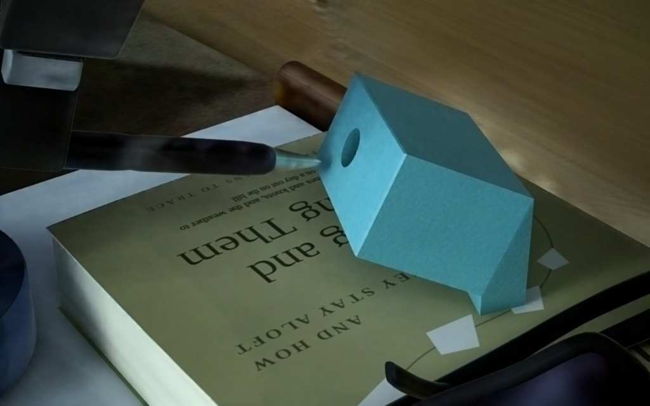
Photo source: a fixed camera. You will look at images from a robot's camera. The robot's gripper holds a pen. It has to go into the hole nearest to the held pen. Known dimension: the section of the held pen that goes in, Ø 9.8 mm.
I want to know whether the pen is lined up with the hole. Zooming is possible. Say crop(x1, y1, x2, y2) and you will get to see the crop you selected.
crop(200, 50, 390, 240)
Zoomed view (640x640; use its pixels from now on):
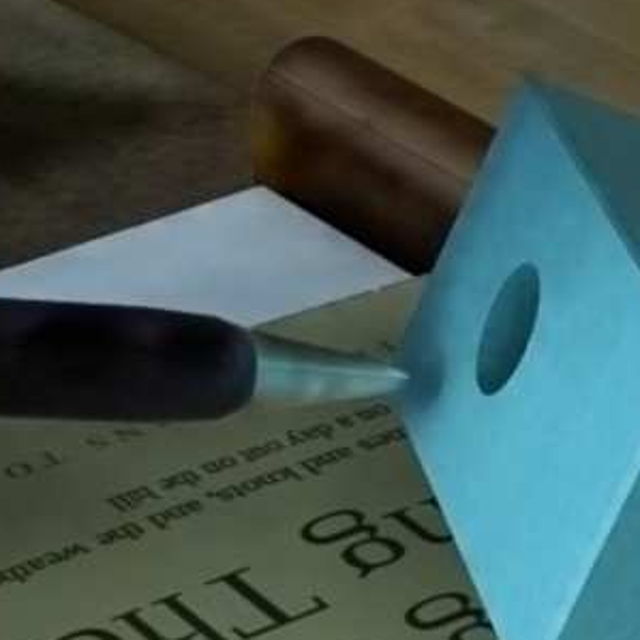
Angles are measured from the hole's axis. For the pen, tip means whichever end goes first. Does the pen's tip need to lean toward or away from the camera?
It needs to lean toward the camera.
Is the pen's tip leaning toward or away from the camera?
It's leaning away from the camera.
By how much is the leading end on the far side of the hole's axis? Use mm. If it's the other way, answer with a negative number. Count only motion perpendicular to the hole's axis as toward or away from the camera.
10.4
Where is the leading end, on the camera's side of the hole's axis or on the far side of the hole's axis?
far side
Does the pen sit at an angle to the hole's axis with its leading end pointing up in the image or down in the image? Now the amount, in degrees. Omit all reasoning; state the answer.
up, 15°
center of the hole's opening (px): (507, 329)
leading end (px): (411, 379)
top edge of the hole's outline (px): (530, 262)
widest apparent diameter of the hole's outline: 140 px
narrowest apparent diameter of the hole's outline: 48 px
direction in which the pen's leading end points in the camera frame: [0.93, 0.04, 0.35]
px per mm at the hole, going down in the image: 12.1
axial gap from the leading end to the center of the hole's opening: 3.0 mm
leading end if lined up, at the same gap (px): (475, 318)
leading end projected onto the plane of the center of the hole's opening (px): (442, 390)
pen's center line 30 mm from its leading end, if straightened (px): (84, 268)
